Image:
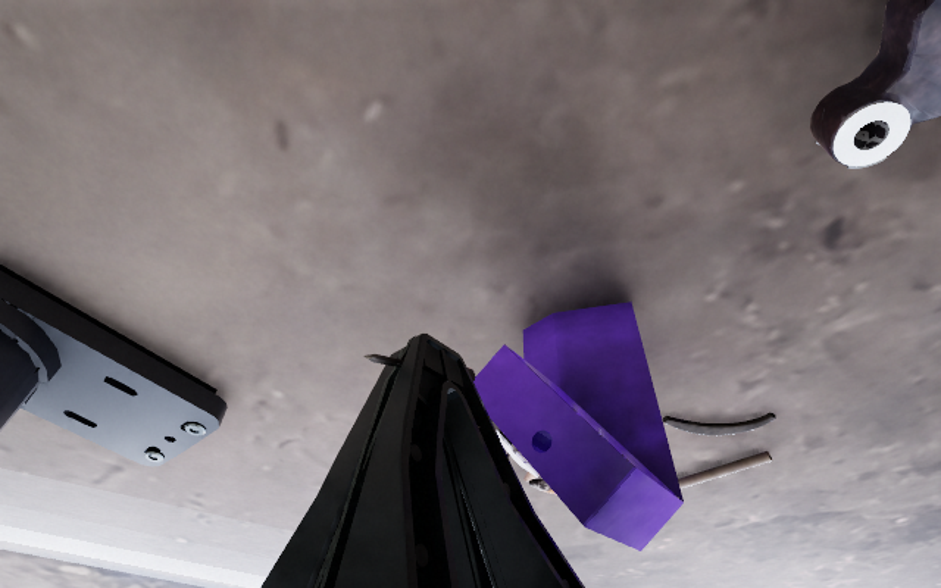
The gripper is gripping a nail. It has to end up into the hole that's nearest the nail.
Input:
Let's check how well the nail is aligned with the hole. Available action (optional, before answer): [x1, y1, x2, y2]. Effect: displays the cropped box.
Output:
[380, 240, 620, 480]
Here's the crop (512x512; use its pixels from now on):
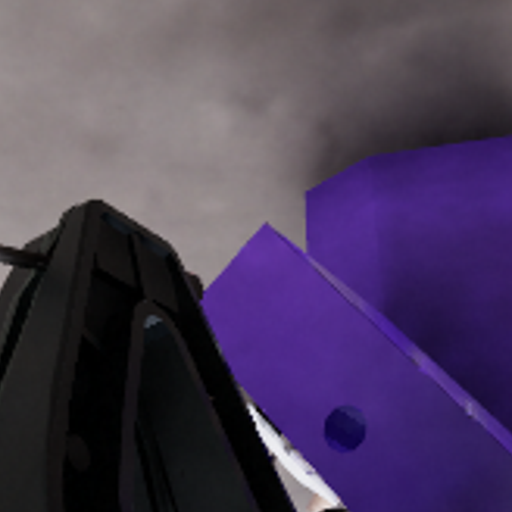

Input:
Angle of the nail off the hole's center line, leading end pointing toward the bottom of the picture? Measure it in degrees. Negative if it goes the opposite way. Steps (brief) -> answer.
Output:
Leading end at (187, 291)
20 mm back along its center line: (70, 268)
If it were straight, that would be at (71, 215)
The difference has a component of 45.2 px toward the bottom of the picture
At about 10.68 px/mm, that's 45.2 / 10.68 = 4.2 mm
Its back end leans asin(4.2 / 20) = 12° that way, so its leading end points toward the top of the picture
Answer: -12

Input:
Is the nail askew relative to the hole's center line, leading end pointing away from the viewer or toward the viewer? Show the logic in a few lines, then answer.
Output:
Leading end at (187, 291)
20 mm back along its center line: (70, 268)
If it were straight, that would be at (71, 215)
The difference has a component of 22.0 px toward the viewer
At about 7.14 px/mm, that's 22.0 / 7.14 = 3.1 mm
Its back end leans asin(3.1 / 20) = 9° that way, so its leading end points away from the viewer
Answer: away

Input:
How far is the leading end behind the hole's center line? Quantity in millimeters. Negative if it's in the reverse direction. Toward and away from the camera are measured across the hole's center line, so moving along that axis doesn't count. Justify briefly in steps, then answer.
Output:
Leading end at (187, 291), hole at (345, 428)
Gap along the axis ≈ 30.4 mm
Pushed straight in, it lands at (321, 379)
Its miss has a component of 44.9 px away from the viewer
Scale that way ≈ 7.0 px/mm
Offset = 44.9 / 7.0 = 6.4 mm
Answer: 6.4
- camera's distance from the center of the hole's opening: 14.7 cm
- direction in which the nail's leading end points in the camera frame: [0.55, 0.23, 0.81]
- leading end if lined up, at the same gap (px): (209, 345)
